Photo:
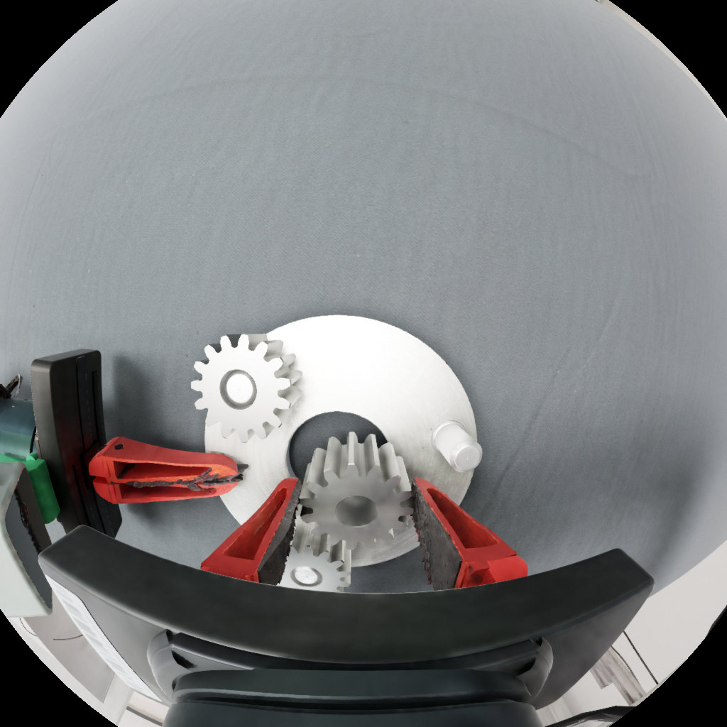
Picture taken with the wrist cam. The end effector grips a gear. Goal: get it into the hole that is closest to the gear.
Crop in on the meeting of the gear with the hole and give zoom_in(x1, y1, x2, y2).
zoom_in(270, 330, 510, 570)
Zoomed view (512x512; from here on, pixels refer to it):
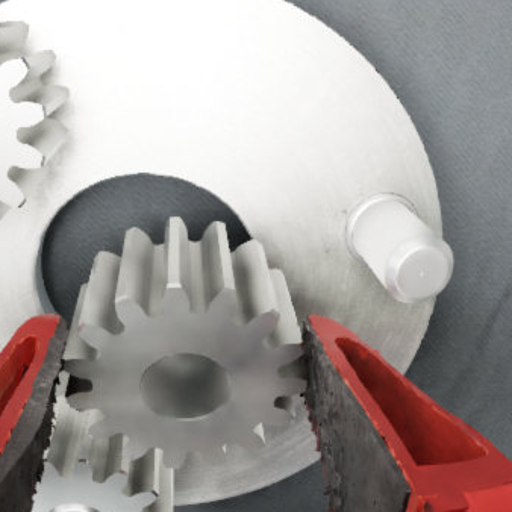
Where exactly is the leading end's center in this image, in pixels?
x=184, y=309
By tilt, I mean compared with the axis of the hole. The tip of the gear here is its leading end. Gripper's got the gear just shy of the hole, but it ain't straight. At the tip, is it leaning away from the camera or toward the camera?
Toward
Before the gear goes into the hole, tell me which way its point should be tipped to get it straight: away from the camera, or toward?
Away
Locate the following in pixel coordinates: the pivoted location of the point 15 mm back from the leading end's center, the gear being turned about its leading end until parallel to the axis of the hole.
x=185, y=344
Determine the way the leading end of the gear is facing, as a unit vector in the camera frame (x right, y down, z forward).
[-0.03, -0.21, 0.98]
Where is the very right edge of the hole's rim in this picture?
x=260, y=286
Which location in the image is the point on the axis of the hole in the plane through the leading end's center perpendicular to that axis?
x=144, y=309
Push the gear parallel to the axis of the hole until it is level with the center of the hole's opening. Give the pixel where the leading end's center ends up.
x=183, y=283
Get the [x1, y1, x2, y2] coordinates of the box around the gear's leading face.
[81, 216, 287, 387]
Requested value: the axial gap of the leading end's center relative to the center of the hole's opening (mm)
12.8
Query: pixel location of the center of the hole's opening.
x=146, y=283
